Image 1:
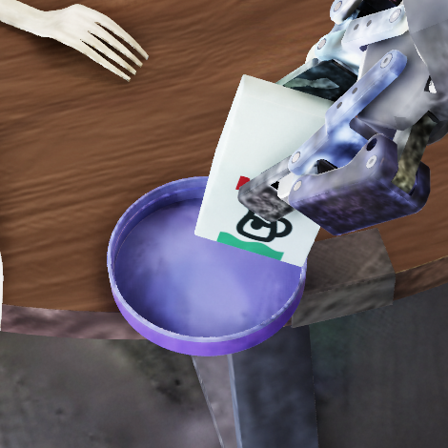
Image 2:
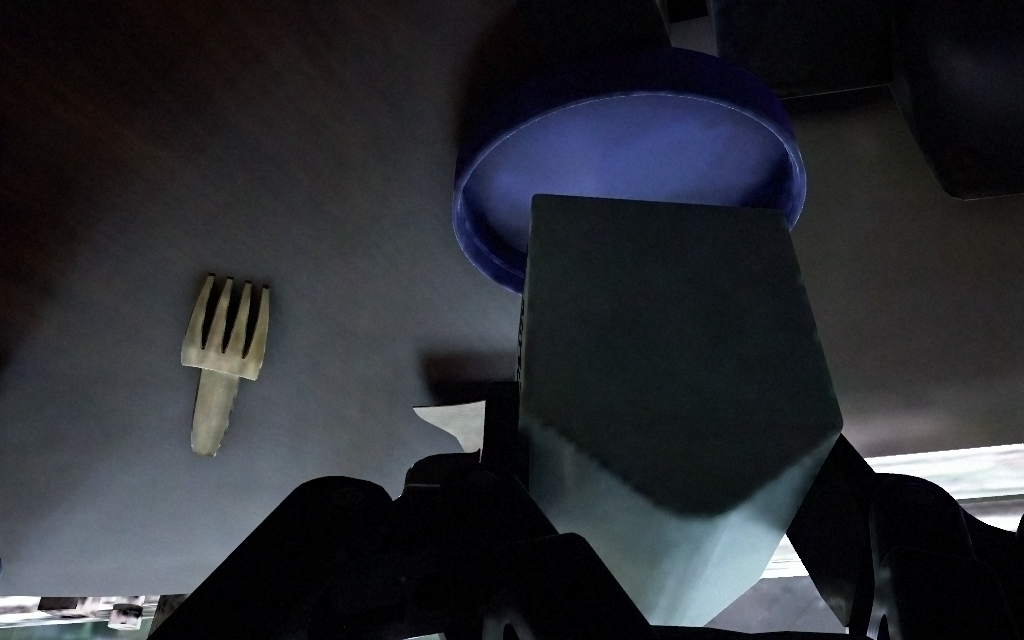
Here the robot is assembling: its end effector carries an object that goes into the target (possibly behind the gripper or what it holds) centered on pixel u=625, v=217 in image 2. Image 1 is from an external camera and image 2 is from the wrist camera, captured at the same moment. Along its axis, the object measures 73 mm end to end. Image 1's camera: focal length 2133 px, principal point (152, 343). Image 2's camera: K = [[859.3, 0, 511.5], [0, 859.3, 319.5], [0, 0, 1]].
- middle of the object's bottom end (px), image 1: (258, 208)
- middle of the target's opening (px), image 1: (206, 256)
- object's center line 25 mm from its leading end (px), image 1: (271, 175)
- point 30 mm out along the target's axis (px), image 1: (205, 219)
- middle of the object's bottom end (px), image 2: (637, 290)
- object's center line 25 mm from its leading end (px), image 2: (645, 376)
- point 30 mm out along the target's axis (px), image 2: (634, 312)
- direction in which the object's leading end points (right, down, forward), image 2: [0.03, -0.72, 0.70]
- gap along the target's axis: 39 mm
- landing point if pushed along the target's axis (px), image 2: (625, 157)
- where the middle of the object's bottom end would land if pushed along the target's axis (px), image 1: (257, 257)
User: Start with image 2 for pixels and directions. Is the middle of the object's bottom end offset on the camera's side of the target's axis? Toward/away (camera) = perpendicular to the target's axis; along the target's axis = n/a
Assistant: yes
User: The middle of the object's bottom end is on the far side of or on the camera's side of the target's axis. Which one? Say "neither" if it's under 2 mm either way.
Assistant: camera's side
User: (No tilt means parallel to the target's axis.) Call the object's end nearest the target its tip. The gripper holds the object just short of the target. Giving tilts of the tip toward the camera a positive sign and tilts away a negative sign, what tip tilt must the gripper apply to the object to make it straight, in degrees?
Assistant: +12.8°
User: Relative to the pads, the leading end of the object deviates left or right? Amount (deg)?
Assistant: 1.2° right
